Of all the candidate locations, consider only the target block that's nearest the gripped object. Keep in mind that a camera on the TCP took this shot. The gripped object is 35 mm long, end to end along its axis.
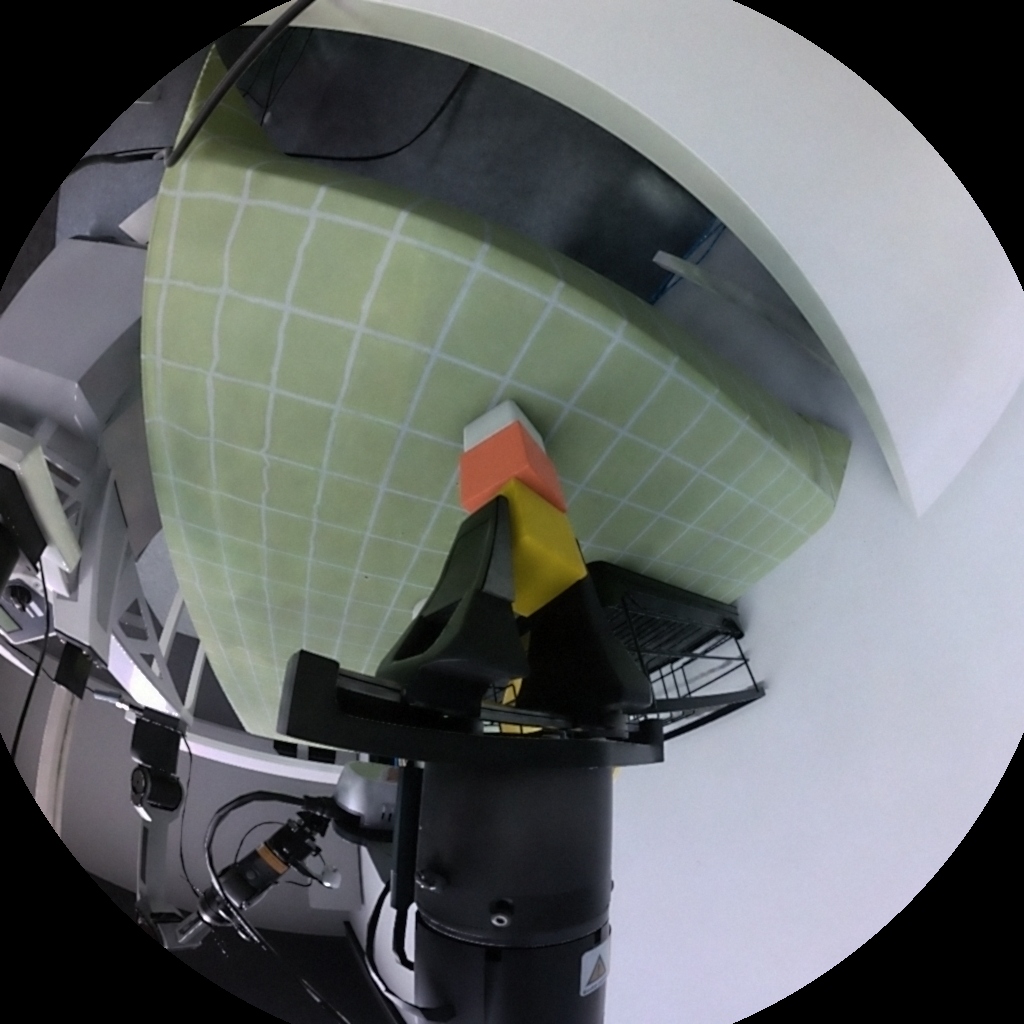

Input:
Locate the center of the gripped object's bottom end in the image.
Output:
(514, 521)
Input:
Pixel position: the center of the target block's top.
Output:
(516, 509)
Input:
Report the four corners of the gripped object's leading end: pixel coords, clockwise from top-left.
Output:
(459, 526), (513, 475), (567, 516), (515, 558)
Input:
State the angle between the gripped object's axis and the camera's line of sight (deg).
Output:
41.6°
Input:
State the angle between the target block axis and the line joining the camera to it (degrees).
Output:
45.8°
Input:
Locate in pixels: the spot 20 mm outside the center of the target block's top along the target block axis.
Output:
(522, 544)
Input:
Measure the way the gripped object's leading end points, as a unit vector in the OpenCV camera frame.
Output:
[-0.13, -0.63, 0.76]
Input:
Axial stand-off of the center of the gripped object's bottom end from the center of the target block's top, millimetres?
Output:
3.3 mm
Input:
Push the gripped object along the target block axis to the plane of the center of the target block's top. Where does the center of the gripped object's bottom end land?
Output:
(513, 515)
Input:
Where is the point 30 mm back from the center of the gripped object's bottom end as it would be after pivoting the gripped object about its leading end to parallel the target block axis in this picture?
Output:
(523, 577)
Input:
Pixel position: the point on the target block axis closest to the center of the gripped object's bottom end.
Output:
(517, 514)
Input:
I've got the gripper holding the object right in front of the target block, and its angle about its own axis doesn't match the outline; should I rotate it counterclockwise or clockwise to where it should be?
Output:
Rotate it 12.0° clockwise.
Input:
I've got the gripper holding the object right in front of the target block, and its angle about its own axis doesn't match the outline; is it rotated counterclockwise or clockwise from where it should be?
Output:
It's rotated 12.0° counterclockwise from where it should be.
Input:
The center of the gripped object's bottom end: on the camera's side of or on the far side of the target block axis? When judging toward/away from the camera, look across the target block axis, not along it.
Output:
Far side
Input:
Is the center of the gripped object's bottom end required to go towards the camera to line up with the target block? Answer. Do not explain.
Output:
Yes
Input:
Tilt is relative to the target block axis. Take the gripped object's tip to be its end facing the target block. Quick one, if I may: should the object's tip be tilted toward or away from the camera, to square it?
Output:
Toward
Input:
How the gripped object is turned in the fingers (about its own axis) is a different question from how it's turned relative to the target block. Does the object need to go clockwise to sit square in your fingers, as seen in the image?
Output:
No
